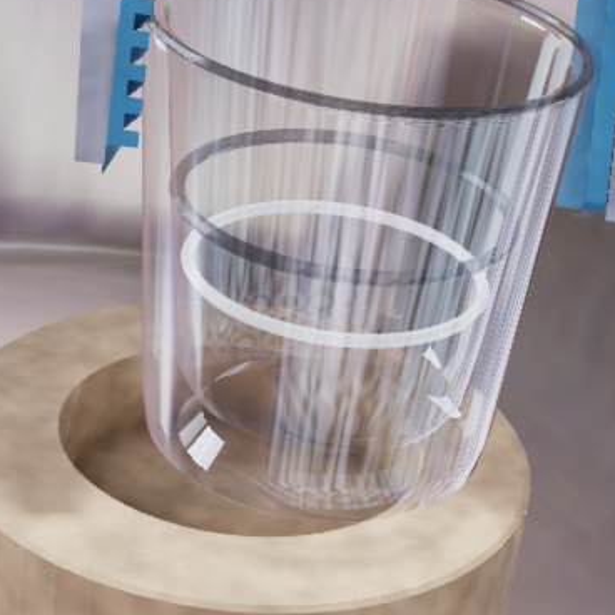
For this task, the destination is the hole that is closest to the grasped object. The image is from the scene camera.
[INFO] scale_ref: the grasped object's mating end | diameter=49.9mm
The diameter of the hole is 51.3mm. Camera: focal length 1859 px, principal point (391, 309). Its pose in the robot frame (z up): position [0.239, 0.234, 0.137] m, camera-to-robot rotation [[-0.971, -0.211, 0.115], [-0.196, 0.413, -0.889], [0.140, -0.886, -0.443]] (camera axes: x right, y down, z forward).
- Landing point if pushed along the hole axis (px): (311, 442)
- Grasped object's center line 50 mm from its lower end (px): (359, 102)

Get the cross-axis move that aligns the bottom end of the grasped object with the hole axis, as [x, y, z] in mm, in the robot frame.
[9.7, 1.8, 0.0]
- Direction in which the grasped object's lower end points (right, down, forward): [-0.14, 0.88, 0.45]
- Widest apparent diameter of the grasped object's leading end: 334 px
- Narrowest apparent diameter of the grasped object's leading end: 171 px

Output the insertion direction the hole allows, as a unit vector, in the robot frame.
[0.00, 0.00, -1.00]
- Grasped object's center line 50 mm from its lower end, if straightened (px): (360, 102)
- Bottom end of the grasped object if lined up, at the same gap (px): (243, 425)
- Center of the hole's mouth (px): (242, 433)
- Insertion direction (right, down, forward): [-0.14, 0.89, 0.44]

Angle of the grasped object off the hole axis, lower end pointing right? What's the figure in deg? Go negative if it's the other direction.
0.0

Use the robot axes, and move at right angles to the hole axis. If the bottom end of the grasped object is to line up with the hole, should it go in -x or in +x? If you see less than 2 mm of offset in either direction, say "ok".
+x
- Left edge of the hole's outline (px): (60, 410)

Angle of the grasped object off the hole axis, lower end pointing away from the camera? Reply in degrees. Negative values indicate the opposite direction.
0.4
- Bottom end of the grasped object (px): (313, 434)

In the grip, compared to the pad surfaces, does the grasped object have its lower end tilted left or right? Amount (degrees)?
Right, 1.4 degrees
